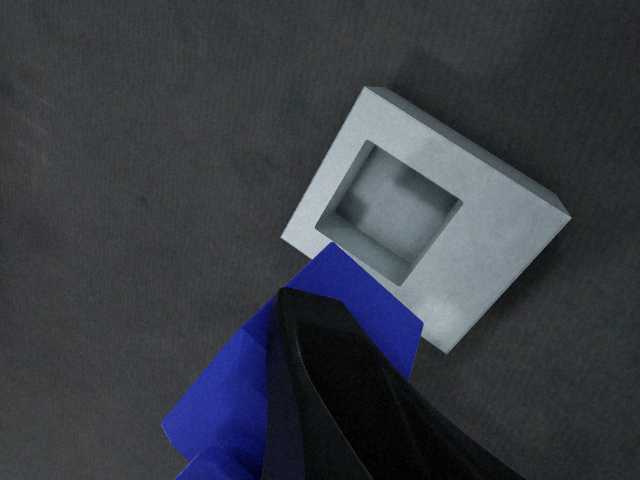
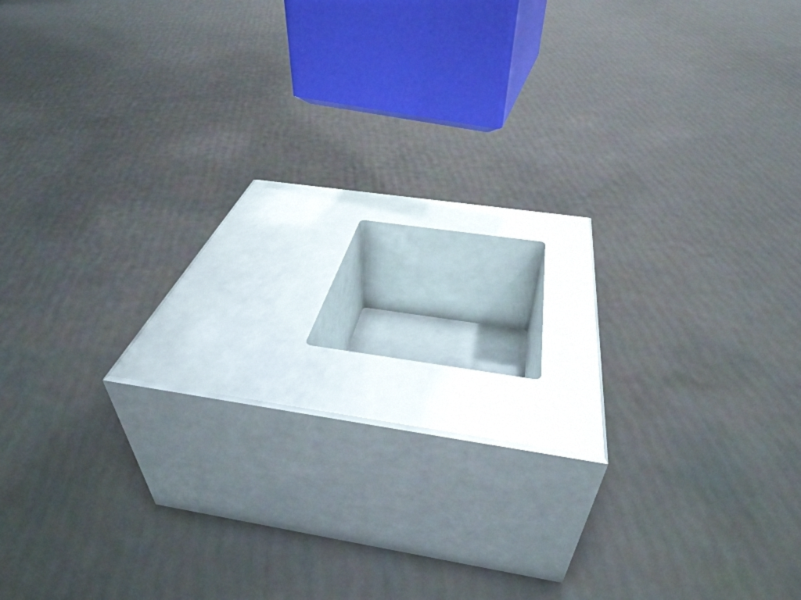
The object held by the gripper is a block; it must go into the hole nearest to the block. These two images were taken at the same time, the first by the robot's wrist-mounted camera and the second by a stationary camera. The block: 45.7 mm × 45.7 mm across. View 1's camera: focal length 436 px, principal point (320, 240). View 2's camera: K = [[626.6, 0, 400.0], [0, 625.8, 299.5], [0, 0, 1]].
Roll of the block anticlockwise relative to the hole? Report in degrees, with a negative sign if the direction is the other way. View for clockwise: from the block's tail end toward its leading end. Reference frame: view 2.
-8

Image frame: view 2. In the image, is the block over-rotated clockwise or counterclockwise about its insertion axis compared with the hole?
clockwise

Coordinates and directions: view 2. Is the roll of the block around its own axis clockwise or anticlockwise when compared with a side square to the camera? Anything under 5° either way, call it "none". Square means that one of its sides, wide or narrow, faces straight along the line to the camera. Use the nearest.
clockwise

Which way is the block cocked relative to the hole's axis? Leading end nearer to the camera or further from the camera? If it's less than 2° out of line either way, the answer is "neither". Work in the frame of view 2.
neither

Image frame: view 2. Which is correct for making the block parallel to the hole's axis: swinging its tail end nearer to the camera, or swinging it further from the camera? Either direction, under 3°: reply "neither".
neither

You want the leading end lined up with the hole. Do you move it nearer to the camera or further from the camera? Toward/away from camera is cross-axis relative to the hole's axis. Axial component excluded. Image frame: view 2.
nearer

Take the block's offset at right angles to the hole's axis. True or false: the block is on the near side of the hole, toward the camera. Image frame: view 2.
False

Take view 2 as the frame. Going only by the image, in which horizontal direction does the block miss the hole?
Leftward

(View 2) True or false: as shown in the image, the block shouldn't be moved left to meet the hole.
True
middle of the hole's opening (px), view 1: (383, 216)
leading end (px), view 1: (342, 317)
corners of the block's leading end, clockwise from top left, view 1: (333, 240), (424, 321), (350, 386), (270, 313)
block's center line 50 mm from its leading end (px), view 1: (292, 394)
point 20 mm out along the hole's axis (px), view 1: (373, 228)
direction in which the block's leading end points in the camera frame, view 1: [0.34, -0.30, 0.89]
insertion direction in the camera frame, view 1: [0.34, -0.30, 0.89]
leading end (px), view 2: (424, 81)
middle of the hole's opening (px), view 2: (437, 288)
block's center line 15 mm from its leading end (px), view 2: (427, 14)
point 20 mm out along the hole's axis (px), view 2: (442, 213)
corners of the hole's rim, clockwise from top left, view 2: (360, 219), (545, 242), (541, 380), (304, 344)
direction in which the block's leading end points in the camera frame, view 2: [-0.02, 0.76, 0.65]
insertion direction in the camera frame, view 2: [-0.02, 0.76, 0.65]
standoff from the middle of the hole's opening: 35.0 mm
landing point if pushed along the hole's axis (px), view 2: (419, 209)
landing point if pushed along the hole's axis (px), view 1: (364, 282)
